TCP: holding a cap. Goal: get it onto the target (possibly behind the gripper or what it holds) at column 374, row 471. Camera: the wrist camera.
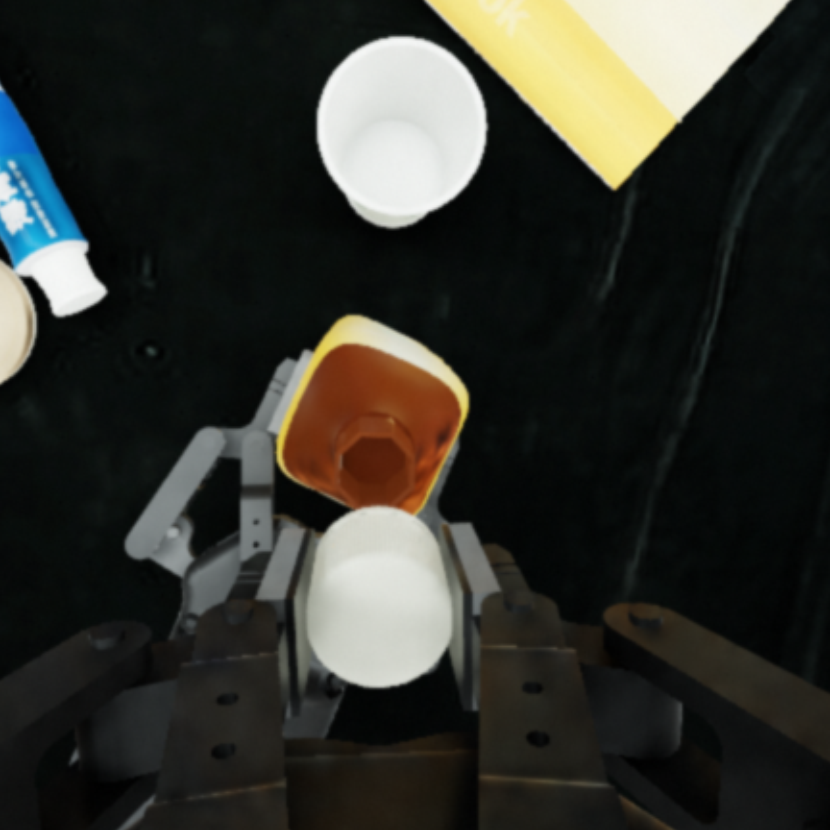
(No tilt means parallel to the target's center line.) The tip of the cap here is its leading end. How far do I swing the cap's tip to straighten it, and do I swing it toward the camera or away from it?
2°, away from the camera

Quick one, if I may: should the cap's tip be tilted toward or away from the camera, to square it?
Away

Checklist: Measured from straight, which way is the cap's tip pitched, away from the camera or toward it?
The tip is pitched 2° toward the camera.

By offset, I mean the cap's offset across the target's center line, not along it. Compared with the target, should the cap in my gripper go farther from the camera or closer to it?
It should go closer to the camera.

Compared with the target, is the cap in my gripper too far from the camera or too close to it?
It's too far from the camera.
